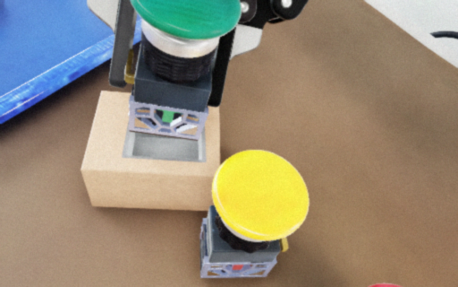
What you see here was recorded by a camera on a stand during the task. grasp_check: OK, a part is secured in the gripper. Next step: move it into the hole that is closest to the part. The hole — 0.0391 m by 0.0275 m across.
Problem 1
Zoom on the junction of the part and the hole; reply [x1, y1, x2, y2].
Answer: [20, 0, 240, 220]
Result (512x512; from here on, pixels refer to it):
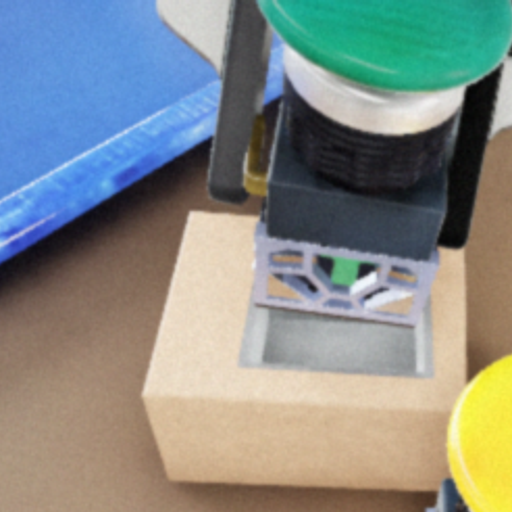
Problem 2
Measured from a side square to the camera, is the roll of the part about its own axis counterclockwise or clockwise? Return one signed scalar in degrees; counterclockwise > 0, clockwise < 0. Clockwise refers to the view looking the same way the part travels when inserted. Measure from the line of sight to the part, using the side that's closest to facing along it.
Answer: 4
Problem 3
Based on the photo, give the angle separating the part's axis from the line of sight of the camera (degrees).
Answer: 35 degrees
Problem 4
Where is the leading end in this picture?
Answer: (340, 277)
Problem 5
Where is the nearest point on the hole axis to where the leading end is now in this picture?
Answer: (343, 286)
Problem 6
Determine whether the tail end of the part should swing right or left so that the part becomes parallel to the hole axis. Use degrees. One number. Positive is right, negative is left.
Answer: -6
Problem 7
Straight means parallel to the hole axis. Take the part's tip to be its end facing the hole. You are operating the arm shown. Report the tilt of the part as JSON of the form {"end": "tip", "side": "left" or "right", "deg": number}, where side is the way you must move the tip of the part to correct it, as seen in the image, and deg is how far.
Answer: {"end": "tip", "side": "right", "deg": 6}
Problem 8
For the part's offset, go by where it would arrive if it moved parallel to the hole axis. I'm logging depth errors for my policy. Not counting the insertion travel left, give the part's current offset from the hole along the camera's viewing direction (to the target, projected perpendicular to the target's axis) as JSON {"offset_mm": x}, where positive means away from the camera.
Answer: {"offset_mm": 2}
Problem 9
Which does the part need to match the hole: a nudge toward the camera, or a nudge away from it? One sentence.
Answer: It needs a nudge toward the camera.
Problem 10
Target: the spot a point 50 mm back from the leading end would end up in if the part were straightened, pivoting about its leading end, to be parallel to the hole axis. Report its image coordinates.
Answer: (344, 92)
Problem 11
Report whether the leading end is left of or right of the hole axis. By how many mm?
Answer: left, 1 mm
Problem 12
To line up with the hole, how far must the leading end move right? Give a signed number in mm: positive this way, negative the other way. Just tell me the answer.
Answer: 1
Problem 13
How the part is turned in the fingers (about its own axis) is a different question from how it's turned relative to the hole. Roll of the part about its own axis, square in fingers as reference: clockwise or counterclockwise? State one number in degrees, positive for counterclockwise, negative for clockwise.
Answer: 0
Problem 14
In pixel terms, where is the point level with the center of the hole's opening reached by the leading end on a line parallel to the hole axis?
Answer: (339, 311)
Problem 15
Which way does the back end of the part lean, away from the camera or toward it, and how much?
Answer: Toward the camera, 6 degrees.
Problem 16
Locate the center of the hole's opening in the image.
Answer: (342, 319)
